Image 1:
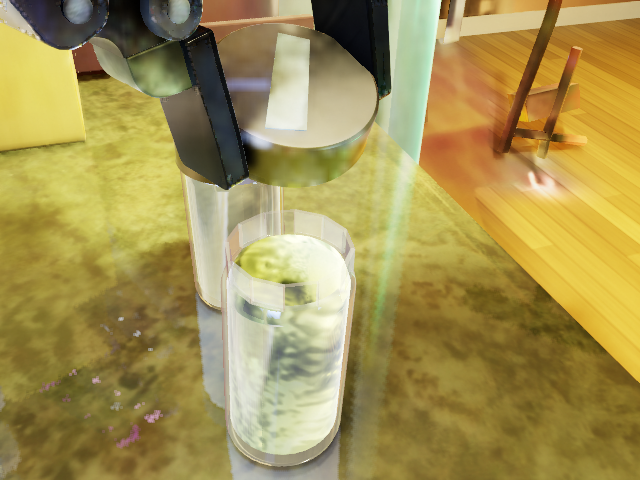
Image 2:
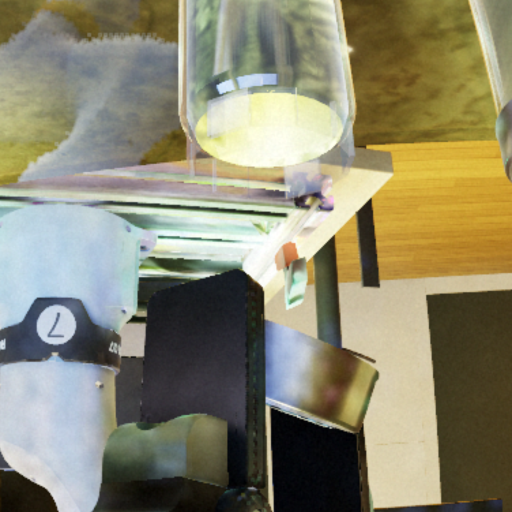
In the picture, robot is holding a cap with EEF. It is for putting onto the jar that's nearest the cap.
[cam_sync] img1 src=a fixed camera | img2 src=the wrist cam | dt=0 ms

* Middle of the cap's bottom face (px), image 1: [283, 119]
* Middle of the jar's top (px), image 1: [289, 245]
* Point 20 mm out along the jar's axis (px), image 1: [289, 188]
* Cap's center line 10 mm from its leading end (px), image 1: [289, 91]
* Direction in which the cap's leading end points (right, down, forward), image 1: [-0.20, 0.54, 0.82]
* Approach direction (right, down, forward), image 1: [-0.03, 0.81, 0.59]
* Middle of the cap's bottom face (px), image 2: [277, 339]
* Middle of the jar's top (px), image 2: [270, 165]
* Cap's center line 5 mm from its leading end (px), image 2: [269, 362]
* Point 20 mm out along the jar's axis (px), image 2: [273, 245]
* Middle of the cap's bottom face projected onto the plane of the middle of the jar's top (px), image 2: [270, 162]
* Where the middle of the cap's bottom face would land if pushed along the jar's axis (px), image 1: [283, 245]
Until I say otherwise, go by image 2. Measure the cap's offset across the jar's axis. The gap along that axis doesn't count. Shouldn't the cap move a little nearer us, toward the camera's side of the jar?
No
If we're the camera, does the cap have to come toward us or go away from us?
away from us
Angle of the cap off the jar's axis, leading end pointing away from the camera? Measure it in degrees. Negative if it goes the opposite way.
-4
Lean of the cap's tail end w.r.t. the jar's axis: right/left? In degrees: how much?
22° left
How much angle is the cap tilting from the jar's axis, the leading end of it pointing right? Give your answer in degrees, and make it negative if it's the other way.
+22
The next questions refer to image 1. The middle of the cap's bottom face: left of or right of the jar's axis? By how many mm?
2 mm left
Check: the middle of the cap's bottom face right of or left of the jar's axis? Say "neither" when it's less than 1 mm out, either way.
Left
